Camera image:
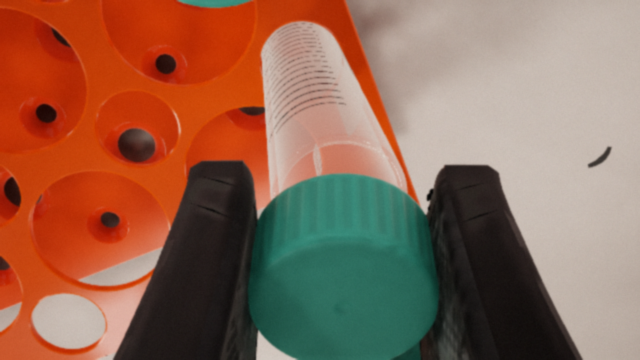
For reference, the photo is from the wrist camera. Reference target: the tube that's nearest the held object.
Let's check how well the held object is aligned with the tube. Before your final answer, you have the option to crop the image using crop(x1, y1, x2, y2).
crop(180, 0, 540, 360)
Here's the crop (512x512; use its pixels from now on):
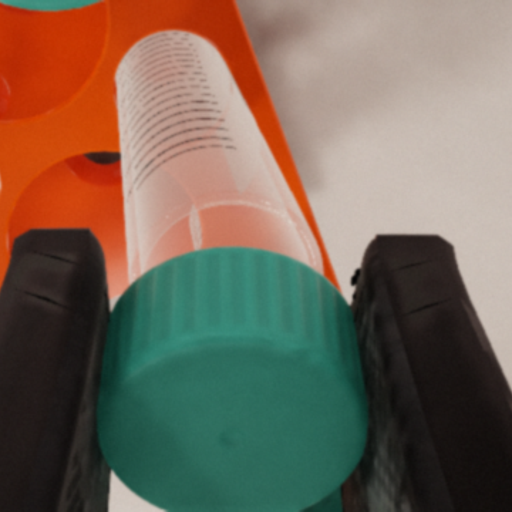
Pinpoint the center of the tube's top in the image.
[227, 283]
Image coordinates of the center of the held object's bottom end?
[230, 346]
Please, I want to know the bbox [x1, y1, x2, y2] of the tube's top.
[129, 191, 323, 367]
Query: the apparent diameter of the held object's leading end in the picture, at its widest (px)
253 px
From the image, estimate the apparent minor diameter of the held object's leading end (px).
190 px
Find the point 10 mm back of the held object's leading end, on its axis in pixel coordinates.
[232, 433]
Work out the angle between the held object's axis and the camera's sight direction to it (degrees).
41.6°
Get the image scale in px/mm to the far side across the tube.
10.5
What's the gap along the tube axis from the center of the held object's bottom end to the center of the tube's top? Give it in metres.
0.002 m
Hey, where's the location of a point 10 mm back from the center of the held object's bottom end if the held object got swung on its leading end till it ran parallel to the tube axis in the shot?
[246, 412]
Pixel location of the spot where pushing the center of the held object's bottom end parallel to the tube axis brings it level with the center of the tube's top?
[227, 332]
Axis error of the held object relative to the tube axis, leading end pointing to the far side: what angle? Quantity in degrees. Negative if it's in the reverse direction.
-10.2
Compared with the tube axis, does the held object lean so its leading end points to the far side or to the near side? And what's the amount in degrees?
near side, 10.2°
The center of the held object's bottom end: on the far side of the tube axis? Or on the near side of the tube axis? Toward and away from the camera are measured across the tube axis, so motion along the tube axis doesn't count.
far side
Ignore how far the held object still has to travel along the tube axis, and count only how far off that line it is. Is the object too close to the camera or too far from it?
Too far
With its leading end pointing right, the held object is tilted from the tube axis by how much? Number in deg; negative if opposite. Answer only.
8.3
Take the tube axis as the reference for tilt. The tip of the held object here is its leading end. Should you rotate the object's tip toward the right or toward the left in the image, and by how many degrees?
Toward the left, 8.3°
